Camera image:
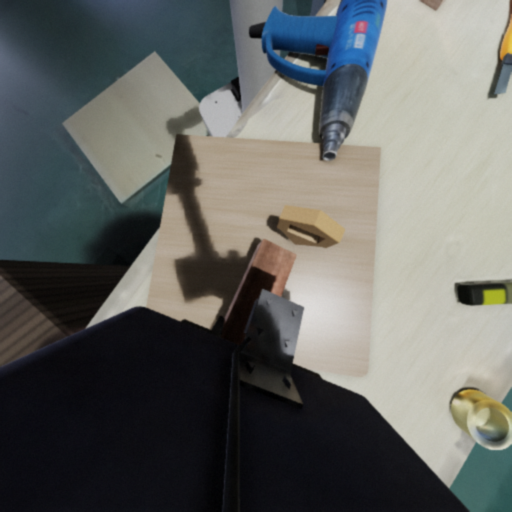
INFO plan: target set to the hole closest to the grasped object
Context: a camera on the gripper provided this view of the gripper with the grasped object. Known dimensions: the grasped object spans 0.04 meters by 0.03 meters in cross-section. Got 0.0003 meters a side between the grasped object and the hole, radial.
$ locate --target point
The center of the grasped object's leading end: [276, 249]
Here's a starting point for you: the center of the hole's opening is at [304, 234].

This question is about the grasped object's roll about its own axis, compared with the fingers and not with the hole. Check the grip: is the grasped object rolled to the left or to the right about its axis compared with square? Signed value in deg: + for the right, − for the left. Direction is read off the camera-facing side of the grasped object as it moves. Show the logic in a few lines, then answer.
Across its leading end, its midline runs from [260, 241] to [291, 257]
Square in the fingers, that would run from [260, 241] to [291, 256]
So it's rolled about 2° to the right
Final answer: 2
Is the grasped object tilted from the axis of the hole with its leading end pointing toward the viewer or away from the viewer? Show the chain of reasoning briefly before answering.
If it were straight, the grasped object would be seen about 82° from end-on
It's seen about 71° from end-on
Its back end leans 82 - 71 = 11° toward the viewer, so its leading end points away from the viewer
Final answer: away
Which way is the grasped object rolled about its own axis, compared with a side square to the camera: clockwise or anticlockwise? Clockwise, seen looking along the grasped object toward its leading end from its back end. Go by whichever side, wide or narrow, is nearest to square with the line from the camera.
clockwise
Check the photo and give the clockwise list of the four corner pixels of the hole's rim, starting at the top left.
[290, 224], [325, 238], [317, 243], [286, 231]
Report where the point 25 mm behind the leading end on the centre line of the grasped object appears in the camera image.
[267, 269]
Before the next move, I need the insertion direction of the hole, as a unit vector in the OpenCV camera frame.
[0.41, -0.91, 0.06]
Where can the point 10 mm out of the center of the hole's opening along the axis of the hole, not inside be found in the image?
[301, 242]
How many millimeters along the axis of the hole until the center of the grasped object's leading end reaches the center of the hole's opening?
30.1 mm
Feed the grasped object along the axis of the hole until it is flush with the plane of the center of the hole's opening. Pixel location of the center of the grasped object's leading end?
[286, 225]
